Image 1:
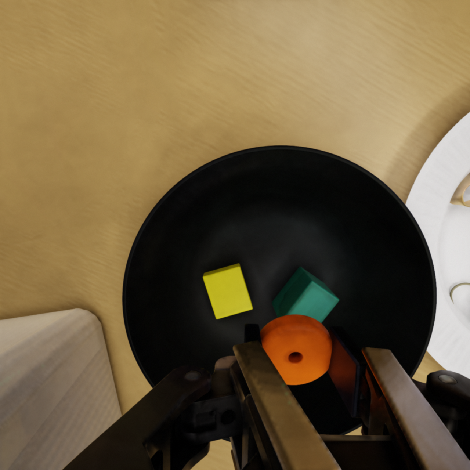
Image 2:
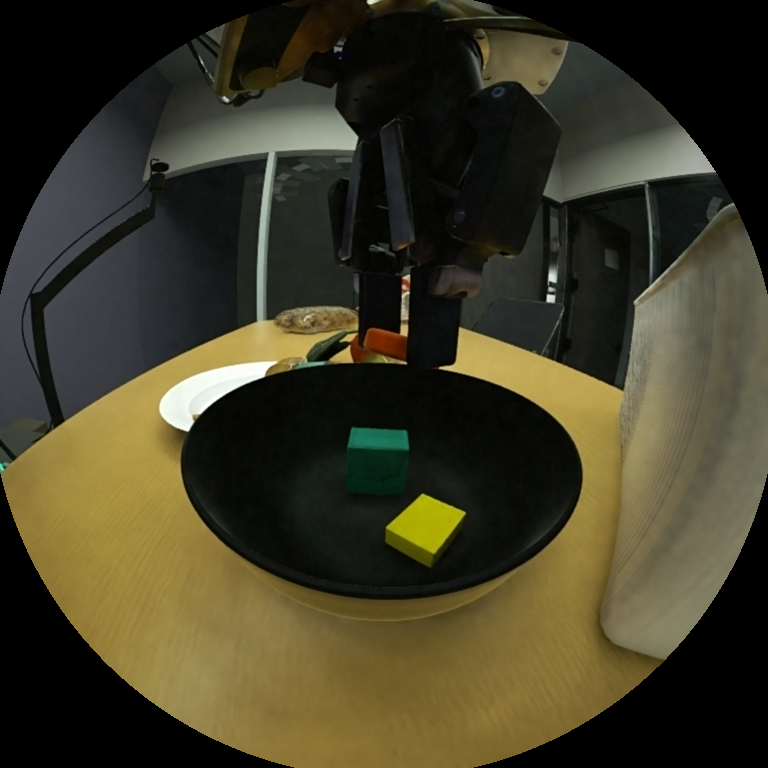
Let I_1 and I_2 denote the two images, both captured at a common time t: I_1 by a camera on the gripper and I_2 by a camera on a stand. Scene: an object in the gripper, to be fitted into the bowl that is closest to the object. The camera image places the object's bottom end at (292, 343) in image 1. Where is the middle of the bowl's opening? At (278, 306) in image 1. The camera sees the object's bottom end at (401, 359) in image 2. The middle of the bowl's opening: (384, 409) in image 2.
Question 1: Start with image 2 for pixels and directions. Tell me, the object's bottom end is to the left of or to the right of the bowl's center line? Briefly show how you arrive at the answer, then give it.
Leading end at (401, 359), bowl at (384, 409)
Gap along the axis ≈ 20.7 mm
Pushed straight in, it lands at (398, 401)
Its miss has a component of 13.3 px right
Scale that way ≈ 2.17 px/mm
Offset = 13.3 / 2.17 = 6.1 mm
=> Right
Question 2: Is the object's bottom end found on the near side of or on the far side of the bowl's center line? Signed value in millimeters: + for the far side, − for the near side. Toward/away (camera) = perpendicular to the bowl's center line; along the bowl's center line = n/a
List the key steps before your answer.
Image 2: leading end at (401, 359), bowl at (384, 409)
Image 1: leading end at (292, 343), bowl at (278, 306)
Let g be the gap along the axis, d the offset away from image 2's camera, and s the offset to the right in image 2
s ≈ 6.1 mm
In image 2 it looks 23.2 mm out along the axis: 0.91 g + 0.41 d - 0.01 s = 23.2
In image 1 it looks 18.6 mm out along the axis: 0.34 g + 0.77 d + 0.54 s = 18.6
Solving: g = 20.7 mm, d = 10.7 mm
=> 10.7
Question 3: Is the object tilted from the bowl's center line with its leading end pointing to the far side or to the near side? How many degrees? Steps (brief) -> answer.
If it were straight, the object would be seen about 77° from end-on
It's seen about 87° from end-on
Its rear end leans 87 - 77 = 10° to the far side, so its leading end points to the near side
=> Near side, 10°
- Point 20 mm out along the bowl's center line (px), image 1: (282, 320)
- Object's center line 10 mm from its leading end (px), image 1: (295, 358)
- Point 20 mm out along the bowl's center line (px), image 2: (386, 365)
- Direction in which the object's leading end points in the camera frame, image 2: [-0.27, 0.95, 0.15]
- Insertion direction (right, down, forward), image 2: [-0.04, 0.95, 0.32]
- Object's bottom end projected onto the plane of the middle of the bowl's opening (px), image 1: (286, 326)
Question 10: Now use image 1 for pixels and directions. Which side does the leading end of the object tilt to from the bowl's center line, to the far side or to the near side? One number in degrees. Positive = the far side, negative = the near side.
-16
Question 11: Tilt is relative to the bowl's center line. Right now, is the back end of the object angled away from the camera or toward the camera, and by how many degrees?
Away from the camera, 16 degrees
